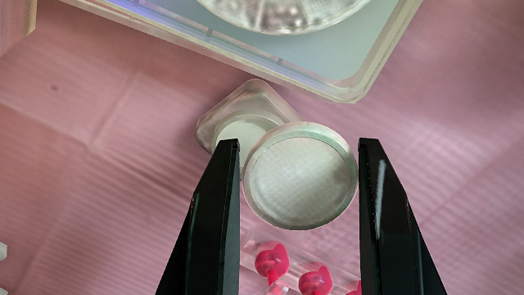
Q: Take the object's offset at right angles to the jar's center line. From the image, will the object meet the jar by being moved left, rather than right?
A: Yes

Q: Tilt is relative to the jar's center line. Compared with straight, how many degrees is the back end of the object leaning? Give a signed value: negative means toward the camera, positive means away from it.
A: -16°

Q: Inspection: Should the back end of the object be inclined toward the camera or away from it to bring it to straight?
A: The back end should be inclined 16° away from the camera.

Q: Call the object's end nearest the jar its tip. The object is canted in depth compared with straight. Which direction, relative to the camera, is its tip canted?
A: Away from the camera

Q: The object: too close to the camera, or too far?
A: Too close

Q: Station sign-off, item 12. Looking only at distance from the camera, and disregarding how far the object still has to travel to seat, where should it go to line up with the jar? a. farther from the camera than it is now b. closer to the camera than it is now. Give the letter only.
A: a
